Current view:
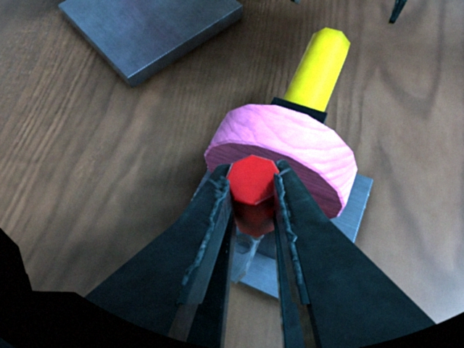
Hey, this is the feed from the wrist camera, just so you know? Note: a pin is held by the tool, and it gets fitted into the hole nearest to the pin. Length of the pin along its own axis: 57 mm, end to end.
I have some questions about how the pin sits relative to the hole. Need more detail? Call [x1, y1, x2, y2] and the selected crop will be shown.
[200, 180, 300, 280]
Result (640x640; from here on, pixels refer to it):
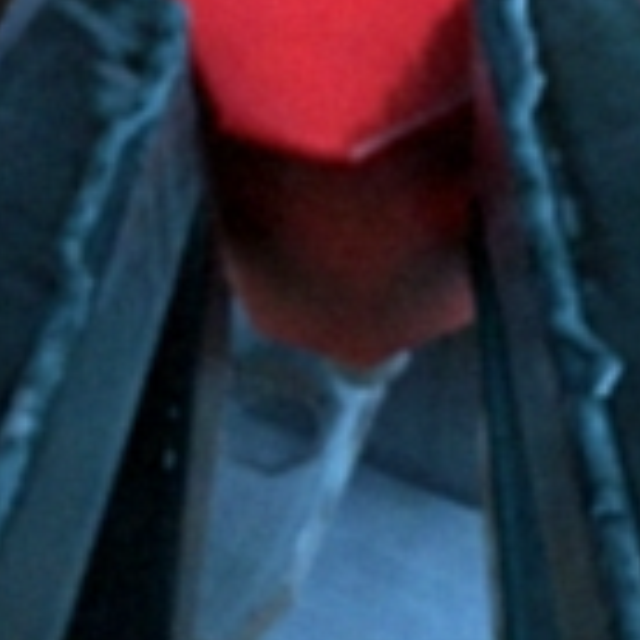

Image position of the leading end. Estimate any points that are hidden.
(365, 371)

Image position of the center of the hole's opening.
(271, 406)

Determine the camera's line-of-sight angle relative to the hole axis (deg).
16°

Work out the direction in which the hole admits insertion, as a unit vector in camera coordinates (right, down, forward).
[0.06, 0.45, 0.89]

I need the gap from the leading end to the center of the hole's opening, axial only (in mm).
6.5 mm

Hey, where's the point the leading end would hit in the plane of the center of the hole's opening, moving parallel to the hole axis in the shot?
(365, 399)

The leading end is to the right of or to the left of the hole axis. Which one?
right

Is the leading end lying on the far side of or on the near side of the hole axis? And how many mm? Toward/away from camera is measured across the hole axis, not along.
far side, 0.1 mm

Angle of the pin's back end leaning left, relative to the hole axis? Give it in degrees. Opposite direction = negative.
+1

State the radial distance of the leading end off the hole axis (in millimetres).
6.4 mm
